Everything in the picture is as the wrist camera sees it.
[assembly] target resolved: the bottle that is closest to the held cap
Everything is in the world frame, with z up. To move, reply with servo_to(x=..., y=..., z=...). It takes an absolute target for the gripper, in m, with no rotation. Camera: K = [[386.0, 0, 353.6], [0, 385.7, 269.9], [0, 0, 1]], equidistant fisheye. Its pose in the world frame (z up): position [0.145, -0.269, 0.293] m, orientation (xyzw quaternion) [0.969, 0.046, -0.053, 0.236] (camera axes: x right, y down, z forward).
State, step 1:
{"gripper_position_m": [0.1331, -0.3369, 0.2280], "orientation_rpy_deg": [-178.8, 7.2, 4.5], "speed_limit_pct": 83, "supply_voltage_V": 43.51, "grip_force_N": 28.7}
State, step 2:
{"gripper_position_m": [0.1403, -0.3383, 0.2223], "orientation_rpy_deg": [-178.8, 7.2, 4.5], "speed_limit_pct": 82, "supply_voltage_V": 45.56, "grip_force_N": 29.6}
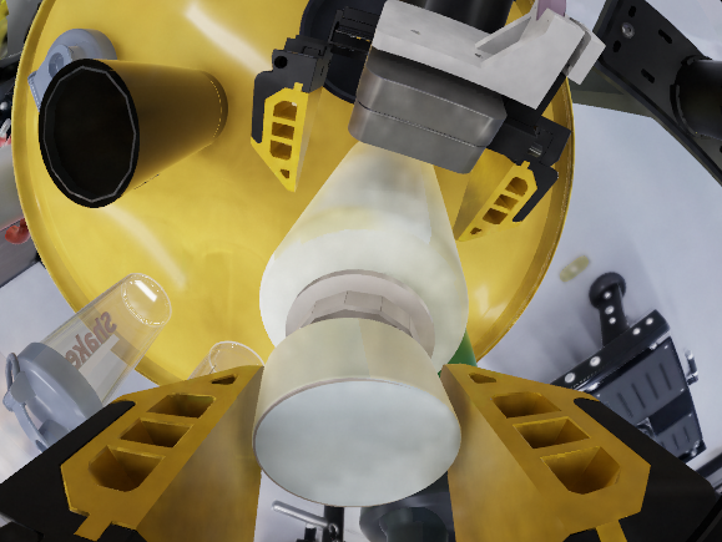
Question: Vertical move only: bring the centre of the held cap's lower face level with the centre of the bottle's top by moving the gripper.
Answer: servo_to(x=0.1403, y=-0.3383, z=0.2113)
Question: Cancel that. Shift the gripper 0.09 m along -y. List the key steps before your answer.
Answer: Now at [0.1403, -0.3383, 0.2223]
Move by [0.0000, -0.0900, 0.0000]
x: 0.1403 + 0.0000 = 0.1403
y: -0.3383 - 0.0900 = -0.4283
z: 0.2223 + 0.0000 = 0.2223
Answer: servo_to(x=0.1403, y=-0.4283, z=0.2223)
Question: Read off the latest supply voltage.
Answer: 45.56 V
